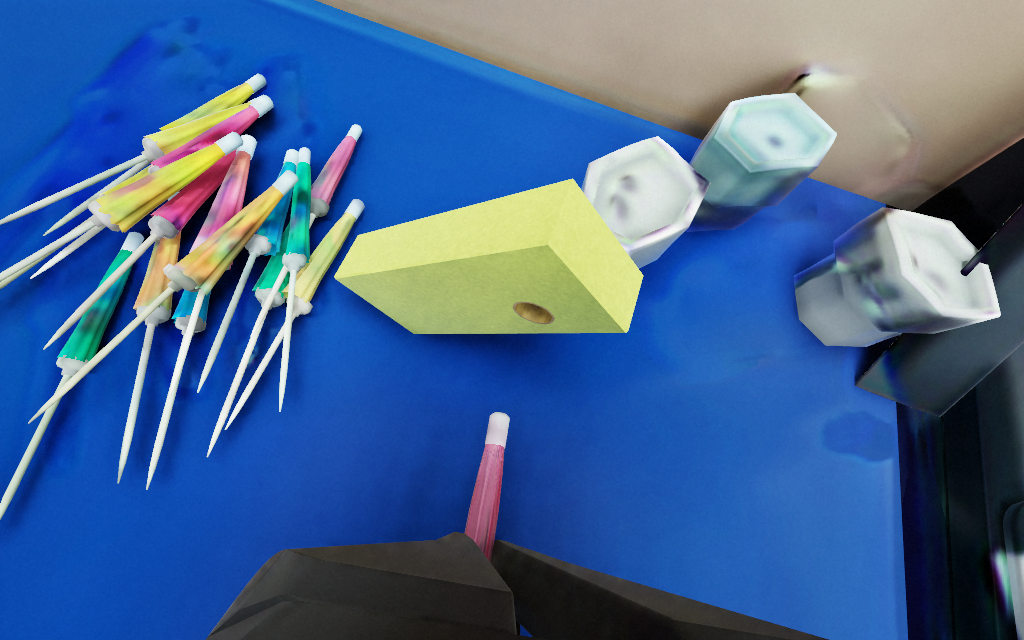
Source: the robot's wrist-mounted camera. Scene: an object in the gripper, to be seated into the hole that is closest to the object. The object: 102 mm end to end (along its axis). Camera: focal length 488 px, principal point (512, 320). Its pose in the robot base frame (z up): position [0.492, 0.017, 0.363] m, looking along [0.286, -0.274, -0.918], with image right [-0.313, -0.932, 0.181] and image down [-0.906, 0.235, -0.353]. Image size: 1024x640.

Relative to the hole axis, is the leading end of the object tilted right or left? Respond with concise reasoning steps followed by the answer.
Leading end at (500, 413)
20 mm back along its center line: (486, 496)
If it were straight, that would be at (471, 493)
The difference has a component of 14.8 px right
At about 4.31 px/mm, that's 14.8 / 4.31 = 3.4 mm
Its rear end leans asin(3.4 / 20) = 10° that way, so its leading end points left
Answer: left
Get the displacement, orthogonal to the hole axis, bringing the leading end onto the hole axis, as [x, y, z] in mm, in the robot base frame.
[0.6, 0.7, -0.3]
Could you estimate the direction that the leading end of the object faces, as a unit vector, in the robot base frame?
[0.87, -0.48, -0.09]
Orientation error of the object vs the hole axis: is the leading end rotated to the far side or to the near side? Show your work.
If it were straight, the object would be seen about 77° from end-on
It's seen about 73° from end-on
Its rear end leans 77 - 73 = 4° to the near side, so its leading end points to the far side
Answer: far side
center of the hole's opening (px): (533, 313)
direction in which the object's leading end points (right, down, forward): [0.16, -0.87, 0.46]
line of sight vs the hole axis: 65°
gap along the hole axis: 29.1 mm
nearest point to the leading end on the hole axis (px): (496, 412)
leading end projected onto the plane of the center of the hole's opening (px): (536, 314)
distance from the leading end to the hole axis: 1.0 mm
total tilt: 11°
